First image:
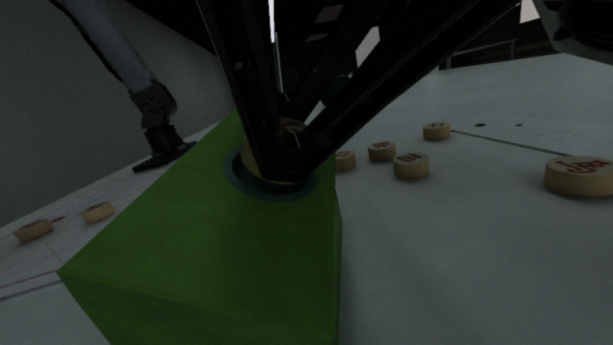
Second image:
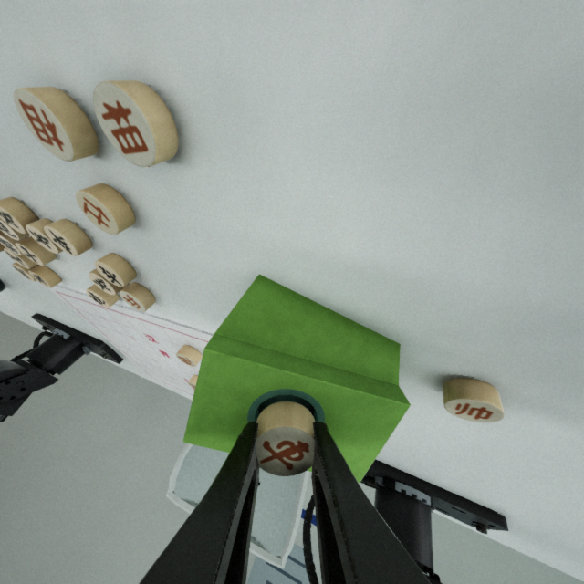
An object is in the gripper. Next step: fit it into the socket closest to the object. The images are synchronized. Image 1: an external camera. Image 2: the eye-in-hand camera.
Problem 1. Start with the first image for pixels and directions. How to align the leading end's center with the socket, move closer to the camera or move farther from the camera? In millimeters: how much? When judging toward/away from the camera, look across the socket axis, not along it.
0.2 mm closer
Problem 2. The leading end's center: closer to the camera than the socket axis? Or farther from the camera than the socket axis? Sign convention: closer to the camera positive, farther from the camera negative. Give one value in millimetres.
-0.2
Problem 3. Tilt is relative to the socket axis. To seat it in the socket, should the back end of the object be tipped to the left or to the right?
left
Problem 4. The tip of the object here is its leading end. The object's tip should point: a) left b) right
b
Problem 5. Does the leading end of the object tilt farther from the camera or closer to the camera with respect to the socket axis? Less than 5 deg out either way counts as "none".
none
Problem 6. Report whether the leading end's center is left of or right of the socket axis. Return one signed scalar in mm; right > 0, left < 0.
+0.9
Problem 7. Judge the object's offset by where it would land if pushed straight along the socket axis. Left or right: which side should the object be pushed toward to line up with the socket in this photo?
left
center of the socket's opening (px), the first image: (272, 167)
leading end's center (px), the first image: (276, 161)
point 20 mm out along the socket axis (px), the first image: (283, 116)
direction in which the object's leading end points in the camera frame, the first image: [-0.31, 0.76, 0.57]
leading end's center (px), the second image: (285, 423)
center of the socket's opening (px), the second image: (286, 419)
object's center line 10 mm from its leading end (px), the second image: (285, 446)
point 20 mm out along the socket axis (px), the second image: (284, 470)
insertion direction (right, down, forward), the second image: [0.01, -0.33, 0.94]
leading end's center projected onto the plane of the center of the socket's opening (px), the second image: (286, 418)
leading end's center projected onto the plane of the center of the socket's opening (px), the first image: (274, 168)
